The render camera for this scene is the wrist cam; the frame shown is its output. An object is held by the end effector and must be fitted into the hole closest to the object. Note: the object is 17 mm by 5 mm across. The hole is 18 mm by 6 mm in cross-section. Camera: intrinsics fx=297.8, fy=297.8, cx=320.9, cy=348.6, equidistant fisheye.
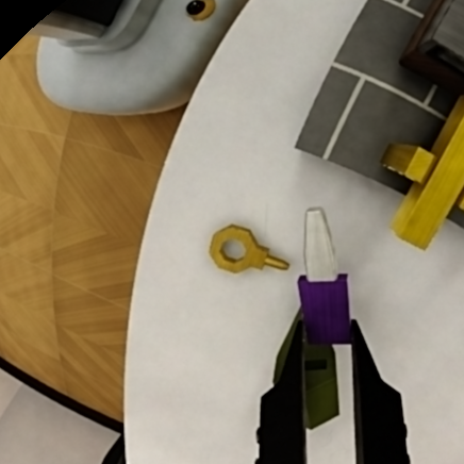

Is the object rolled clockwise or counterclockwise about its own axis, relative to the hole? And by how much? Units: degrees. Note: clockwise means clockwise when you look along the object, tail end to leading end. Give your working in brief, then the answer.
Across its leading end, its midline runs from (308, 340) to (351, 340)
Matched to the hole, that would run from (308, 342) to (351, 338)
So it's rolled about 8° clockwise
Answer: clockwise, 8 degrees
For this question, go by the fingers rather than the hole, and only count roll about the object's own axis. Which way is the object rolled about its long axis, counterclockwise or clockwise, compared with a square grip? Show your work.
Across its leading end, its midline runs from (308, 340) to (351, 340)
Square in the fingers, that would run from (308, 342) to (351, 338)
So it's rolled about 8° clockwise
Answer: clockwise
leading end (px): (330, 340)
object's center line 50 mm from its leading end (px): (314, 214)
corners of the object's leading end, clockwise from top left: (309, 336), (352, 336), (351, 345), (307, 344)
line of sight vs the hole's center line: 47 degrees
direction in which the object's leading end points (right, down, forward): [0.11, 0.75, 0.66]
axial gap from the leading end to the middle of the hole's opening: 11.6 mm
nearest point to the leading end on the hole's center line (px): (301, 344)
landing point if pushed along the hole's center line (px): (331, 362)
